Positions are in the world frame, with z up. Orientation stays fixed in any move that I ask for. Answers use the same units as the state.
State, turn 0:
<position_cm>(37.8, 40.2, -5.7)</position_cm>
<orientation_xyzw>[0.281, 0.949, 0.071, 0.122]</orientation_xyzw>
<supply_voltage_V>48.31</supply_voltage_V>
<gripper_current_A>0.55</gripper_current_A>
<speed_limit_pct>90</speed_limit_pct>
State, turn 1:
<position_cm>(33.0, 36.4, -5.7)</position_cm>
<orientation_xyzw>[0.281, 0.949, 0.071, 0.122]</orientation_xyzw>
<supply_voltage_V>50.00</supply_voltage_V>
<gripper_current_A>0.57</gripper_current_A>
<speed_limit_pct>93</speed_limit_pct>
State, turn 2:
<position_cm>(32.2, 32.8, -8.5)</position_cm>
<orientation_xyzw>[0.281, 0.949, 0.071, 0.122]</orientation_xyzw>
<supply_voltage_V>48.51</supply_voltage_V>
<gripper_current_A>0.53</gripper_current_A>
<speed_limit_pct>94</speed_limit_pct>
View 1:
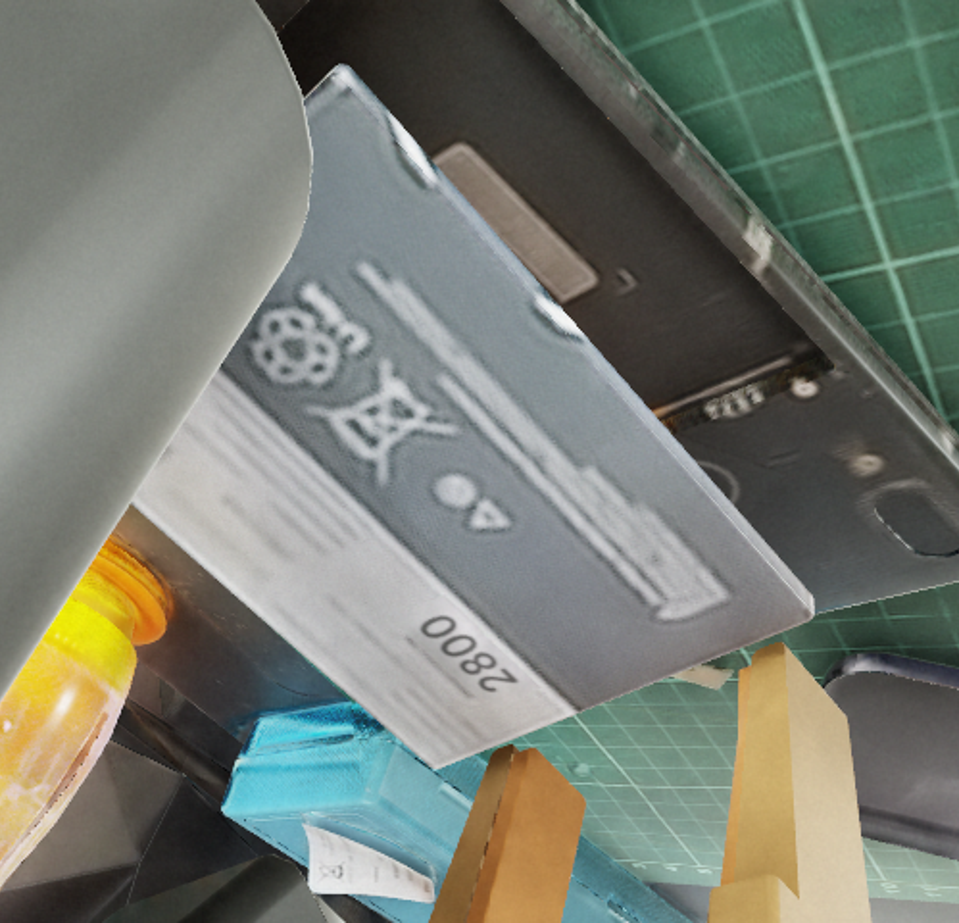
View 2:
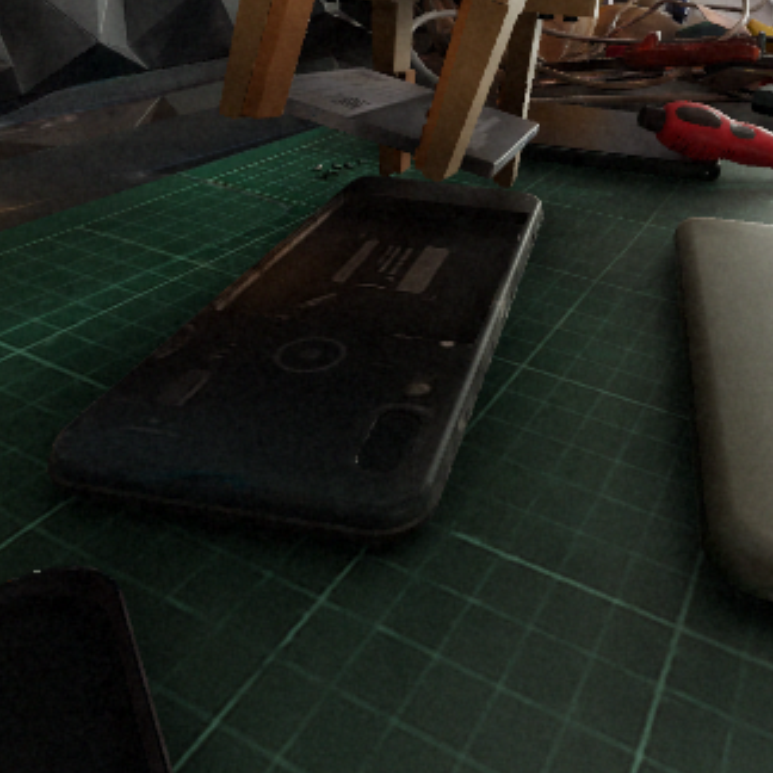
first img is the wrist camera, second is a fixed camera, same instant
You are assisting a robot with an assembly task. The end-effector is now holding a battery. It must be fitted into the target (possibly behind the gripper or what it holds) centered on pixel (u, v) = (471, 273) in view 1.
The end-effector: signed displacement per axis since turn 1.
(-0.8, -3.6, -2.8)
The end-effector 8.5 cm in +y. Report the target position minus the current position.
(0.0, 8.5, 0.0)
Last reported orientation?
[0.281, 0.949, 0.071, 0.122]
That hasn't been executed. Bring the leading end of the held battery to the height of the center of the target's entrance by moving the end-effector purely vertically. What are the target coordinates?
(32.2, 32.8, -12.4)
